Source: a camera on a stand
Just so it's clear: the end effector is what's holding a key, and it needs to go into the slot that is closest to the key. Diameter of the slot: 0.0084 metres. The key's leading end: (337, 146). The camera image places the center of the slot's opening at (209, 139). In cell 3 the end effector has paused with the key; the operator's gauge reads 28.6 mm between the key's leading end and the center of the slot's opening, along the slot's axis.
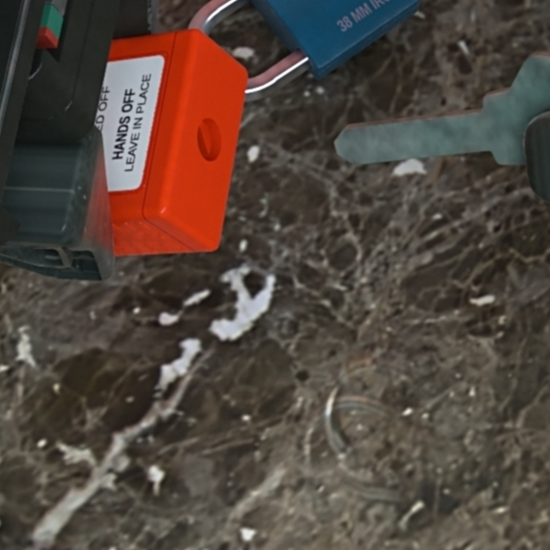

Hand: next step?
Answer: Tilt the key's tail end 3° nearer to the camera, pivoting on its leading end. Move the key 3.4 mm toward the top of the picture and 1.7 mm further from the camera. Then slide it straight in.
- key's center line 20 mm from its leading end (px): (440, 134)
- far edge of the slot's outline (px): (221, 138)
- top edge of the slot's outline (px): (207, 117)
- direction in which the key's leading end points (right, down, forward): [-0.86, 0.06, 0.51]
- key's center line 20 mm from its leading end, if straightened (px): (437, 137)
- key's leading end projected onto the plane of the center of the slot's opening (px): (206, 158)
